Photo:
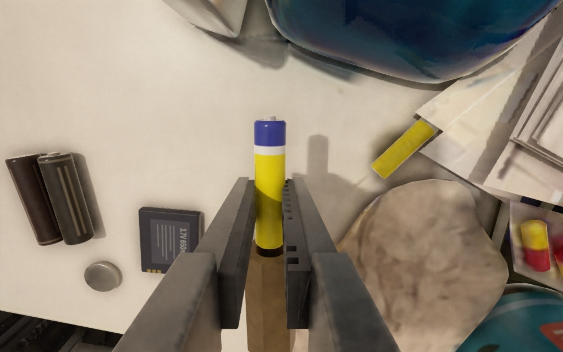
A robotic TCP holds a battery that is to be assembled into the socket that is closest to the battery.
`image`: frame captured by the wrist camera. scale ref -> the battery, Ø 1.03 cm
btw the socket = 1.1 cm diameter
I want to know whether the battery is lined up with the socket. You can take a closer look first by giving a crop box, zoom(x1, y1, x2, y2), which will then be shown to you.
zoom(190, 140, 370, 320)
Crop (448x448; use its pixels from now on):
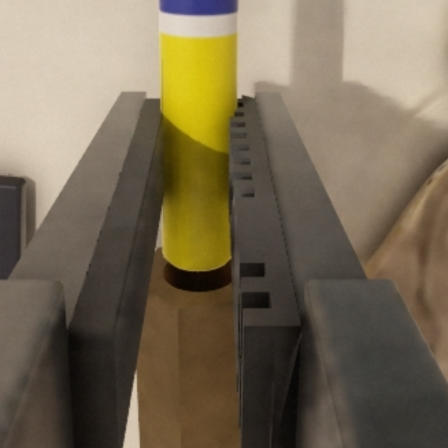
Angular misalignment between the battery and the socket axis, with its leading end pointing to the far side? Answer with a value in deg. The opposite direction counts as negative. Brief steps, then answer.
If it were straight, the battery would be seen about 60° from end-on
It's seen about 61° from end-on
Its rear end leans 61 - 60 = 1° to the far side, so its leading end points to the near side
=> -1
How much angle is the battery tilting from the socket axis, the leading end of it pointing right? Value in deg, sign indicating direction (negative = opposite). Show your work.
Leading end at x=198, y=256
30 mm back along its center line: x=198, y=50
If it were straight, that would be at x=195, y=51
The difference has a component of 3.5 px right
At about 7.65 px/mm, that's 3.5 / 7.65 = 0.5 mm
Its rear end leans asin(0.5 / 30) = 1° that way, so its leading end points left
=> -1
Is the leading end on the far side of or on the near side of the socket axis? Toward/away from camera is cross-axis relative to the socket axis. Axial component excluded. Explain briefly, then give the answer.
Leading end at x=198, y=256, socket at x=200, y=271
Gap along the axis ≈ 3.5 mm
Pushed straight in, it lands at x=199, y=278
Its miss has a component of 7.2 px to the near side
Scale that way ≈ 3.68 px/mm
Offset = 7.2 / 3.68 = 2.0 mm
=> near side
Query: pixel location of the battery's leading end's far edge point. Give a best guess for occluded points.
x=198, y=239
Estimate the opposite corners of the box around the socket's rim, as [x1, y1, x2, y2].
[162, 252, 237, 291]
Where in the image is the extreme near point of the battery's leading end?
x=198, y=275
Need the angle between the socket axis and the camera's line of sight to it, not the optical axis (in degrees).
59 degrees
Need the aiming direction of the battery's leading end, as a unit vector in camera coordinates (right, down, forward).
[-0.01, 0.97, 0.26]
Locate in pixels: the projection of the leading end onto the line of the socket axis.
x=199, y=249
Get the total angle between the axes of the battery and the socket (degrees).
1 degree
